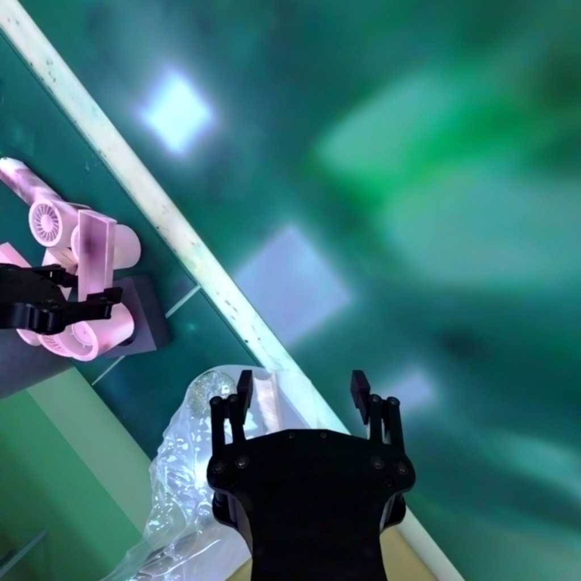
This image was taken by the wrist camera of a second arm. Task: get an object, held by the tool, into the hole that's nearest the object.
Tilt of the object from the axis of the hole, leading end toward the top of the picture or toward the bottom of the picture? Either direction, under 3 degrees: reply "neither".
up
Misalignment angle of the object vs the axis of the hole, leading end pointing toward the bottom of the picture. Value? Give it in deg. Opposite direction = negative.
-7
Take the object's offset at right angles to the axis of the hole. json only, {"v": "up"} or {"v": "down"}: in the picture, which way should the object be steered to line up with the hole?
{"v": "down"}
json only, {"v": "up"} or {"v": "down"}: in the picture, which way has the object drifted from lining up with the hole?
{"v": "up"}
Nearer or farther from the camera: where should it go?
farther
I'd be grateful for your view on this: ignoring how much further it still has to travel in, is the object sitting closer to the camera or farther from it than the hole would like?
closer
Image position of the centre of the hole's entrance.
(118, 325)
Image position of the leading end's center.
(113, 318)
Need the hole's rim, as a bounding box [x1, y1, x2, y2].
[99, 303, 137, 346]
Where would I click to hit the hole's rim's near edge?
(134, 319)
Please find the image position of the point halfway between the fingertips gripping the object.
(105, 287)
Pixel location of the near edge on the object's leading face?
(130, 313)
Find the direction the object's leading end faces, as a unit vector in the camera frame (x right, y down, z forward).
[0.21, -0.31, 0.92]
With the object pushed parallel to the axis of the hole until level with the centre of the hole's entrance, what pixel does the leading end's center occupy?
(127, 314)
